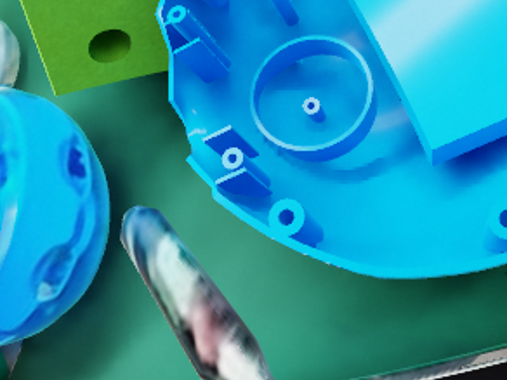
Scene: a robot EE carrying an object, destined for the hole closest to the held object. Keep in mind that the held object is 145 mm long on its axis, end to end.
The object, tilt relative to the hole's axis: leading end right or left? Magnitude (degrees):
Left, 15°

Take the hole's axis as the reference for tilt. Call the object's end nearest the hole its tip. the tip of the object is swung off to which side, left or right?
left
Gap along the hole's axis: 74.4 mm
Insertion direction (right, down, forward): [-0.15, -0.82, 0.56]

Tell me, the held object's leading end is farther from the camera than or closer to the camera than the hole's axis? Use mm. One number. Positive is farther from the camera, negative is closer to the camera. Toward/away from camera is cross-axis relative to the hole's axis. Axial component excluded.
-1.1

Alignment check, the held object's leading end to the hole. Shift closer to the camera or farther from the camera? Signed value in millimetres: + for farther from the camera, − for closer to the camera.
1.1

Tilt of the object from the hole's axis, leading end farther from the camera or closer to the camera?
Farther

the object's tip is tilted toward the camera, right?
no

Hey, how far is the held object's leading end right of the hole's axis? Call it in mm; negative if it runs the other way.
-2.3

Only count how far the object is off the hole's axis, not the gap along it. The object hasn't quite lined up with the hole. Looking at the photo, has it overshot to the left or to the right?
It has overshot to the left.
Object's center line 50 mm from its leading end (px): (228, 358)
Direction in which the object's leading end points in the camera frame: [-0.38, -0.58, 0.72]
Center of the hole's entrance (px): (109, 46)
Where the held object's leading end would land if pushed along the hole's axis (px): (102, 45)
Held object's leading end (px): (133, 215)
